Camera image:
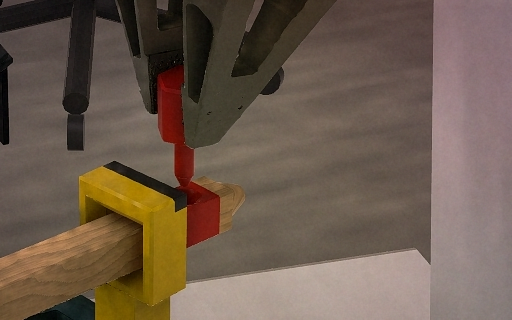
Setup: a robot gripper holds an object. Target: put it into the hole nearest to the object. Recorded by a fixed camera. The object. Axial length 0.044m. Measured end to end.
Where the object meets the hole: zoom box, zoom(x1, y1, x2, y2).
zoom(120, 110, 260, 250)
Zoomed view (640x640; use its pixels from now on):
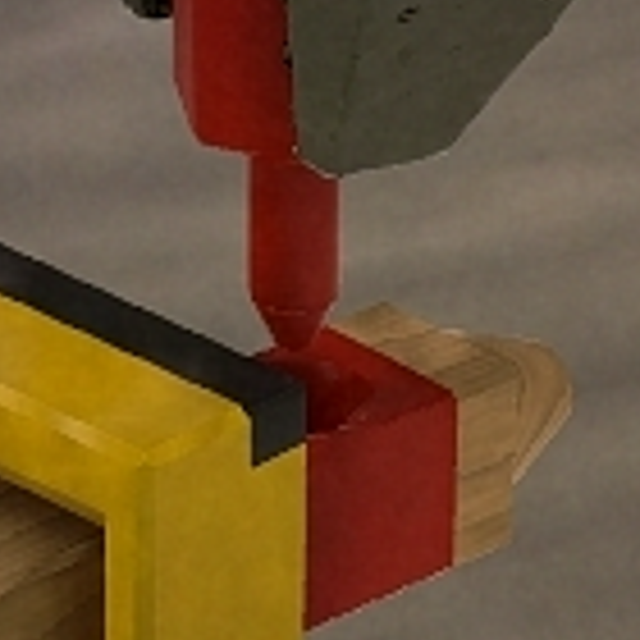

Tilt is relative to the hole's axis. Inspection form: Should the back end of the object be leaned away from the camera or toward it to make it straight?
The back end should be leaned 8.3° away from the camera.

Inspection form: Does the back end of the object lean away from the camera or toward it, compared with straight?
The back end leans 8.3° toward the camera.

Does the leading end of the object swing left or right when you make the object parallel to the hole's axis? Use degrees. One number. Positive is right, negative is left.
-0.7

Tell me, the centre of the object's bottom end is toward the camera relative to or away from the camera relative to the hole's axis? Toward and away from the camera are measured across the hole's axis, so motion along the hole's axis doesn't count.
toward

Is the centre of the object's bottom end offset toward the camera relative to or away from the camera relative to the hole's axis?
toward

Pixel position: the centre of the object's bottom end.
(294, 341)

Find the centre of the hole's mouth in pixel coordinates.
(292, 396)

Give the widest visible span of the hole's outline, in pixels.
149 px

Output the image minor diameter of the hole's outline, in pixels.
70 px

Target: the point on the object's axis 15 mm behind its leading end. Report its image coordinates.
(294, 179)

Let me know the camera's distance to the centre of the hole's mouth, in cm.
62.1 cm

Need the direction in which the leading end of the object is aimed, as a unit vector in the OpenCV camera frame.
[-0.02, 0.82, 0.57]

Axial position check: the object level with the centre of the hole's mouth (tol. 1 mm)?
no

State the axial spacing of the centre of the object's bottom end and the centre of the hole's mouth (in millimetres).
6.3 mm

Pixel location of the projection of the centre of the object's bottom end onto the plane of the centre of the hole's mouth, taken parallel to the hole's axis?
(292, 413)
